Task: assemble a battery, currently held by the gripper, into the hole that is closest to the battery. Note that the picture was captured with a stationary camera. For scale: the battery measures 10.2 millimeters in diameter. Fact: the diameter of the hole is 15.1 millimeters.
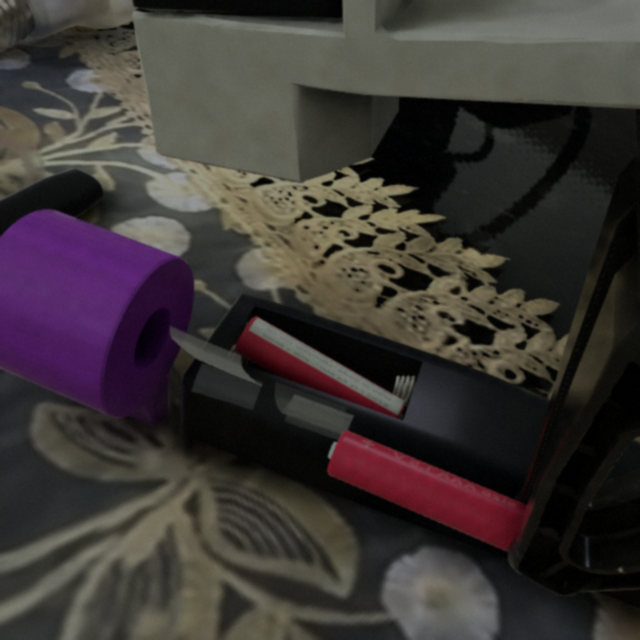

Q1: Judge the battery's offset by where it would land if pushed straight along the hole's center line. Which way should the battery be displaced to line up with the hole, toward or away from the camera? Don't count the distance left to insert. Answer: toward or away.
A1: toward
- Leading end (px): (331, 449)
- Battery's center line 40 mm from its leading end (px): (509, 525)
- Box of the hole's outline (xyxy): [134, 307, 170, 369]
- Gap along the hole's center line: 47.0 mm
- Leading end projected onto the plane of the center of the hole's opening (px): (141, 371)
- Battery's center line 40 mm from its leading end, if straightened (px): (509, 523)
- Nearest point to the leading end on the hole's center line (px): (343, 415)
